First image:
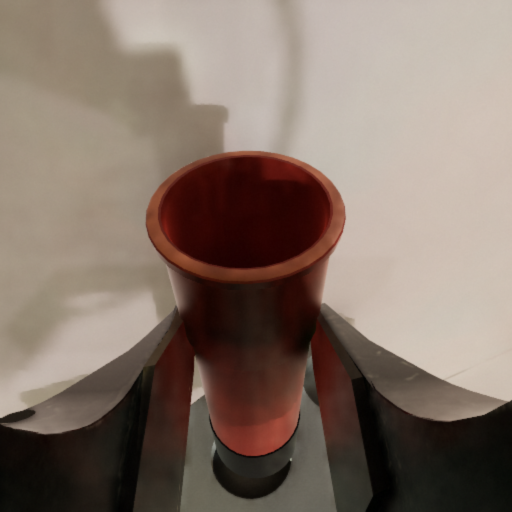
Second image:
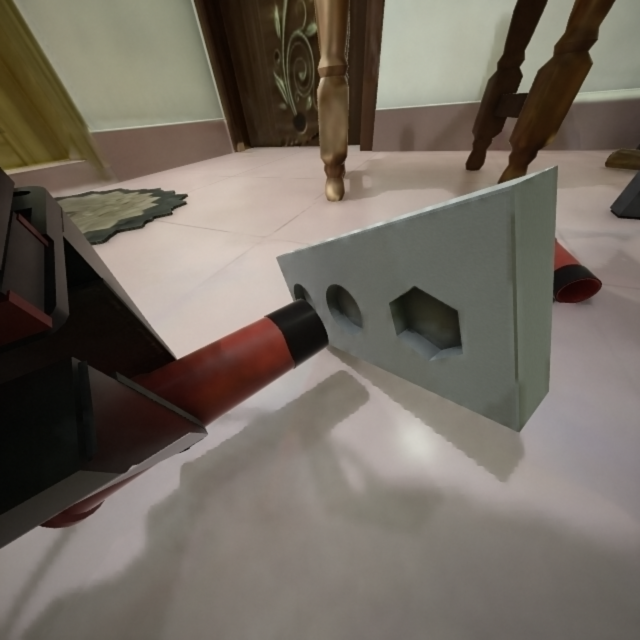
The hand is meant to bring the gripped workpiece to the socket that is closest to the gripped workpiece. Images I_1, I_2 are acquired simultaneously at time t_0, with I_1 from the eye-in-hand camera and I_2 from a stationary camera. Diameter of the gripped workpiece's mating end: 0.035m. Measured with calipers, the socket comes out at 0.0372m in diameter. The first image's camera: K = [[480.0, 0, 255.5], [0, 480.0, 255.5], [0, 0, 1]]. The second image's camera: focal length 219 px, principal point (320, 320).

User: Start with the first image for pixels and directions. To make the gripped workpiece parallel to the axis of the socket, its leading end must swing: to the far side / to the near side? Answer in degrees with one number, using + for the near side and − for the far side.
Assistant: -2
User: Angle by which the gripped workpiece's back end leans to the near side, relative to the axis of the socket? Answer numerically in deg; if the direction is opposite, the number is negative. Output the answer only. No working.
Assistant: -2
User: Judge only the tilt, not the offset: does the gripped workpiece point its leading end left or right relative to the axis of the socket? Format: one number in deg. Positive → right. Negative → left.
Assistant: 0
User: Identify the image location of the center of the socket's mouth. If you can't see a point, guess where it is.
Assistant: (251, 455)
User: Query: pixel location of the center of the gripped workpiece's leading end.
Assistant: (255, 436)
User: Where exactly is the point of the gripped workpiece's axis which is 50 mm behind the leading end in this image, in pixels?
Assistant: (253, 376)
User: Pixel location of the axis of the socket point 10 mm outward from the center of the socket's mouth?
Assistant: (250, 447)
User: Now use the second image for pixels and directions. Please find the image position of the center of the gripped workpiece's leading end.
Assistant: (312, 323)
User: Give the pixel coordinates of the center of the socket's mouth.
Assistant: (342, 310)
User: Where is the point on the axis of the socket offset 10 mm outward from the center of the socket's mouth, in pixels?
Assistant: (331, 317)
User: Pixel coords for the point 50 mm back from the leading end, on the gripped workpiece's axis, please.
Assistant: (237, 366)
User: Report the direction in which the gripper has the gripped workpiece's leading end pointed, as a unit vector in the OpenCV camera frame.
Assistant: [0.81, -0.47, 0.35]
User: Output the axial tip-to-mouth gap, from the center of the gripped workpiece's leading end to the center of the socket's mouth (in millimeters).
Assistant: 23 mm
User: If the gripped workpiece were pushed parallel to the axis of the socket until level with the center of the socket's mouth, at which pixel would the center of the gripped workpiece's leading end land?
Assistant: (340, 308)
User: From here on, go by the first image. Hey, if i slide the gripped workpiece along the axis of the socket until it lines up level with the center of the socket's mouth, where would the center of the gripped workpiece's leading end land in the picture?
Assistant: (256, 455)
